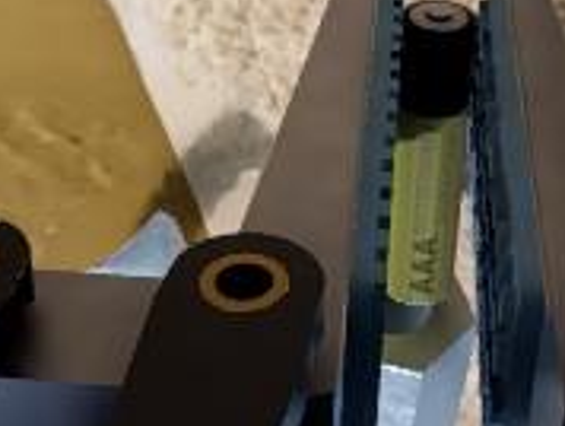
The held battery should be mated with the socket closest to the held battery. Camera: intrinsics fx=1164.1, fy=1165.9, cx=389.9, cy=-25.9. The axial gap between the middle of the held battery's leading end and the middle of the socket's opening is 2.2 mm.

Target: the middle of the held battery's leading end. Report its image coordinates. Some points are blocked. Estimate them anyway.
[416, 282]
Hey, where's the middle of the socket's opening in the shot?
[391, 301]
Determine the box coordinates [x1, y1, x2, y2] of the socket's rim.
[350, 269, 432, 334]
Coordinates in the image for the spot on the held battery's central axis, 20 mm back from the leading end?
[426, 166]
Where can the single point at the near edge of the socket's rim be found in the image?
[385, 334]
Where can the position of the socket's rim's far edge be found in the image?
[396, 270]
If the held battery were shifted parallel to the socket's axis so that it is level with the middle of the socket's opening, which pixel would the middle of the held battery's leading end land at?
[414, 293]
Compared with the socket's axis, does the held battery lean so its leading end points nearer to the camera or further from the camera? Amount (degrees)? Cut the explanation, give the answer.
6 deg nearer
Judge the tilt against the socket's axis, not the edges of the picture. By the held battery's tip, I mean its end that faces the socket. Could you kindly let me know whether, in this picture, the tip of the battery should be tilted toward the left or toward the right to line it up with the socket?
The tip should be tilted toward the left.
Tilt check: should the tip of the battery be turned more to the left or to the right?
left
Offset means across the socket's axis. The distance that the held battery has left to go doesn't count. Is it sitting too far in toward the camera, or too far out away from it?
Too far out away from it
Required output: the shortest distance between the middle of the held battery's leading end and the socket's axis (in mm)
3.7
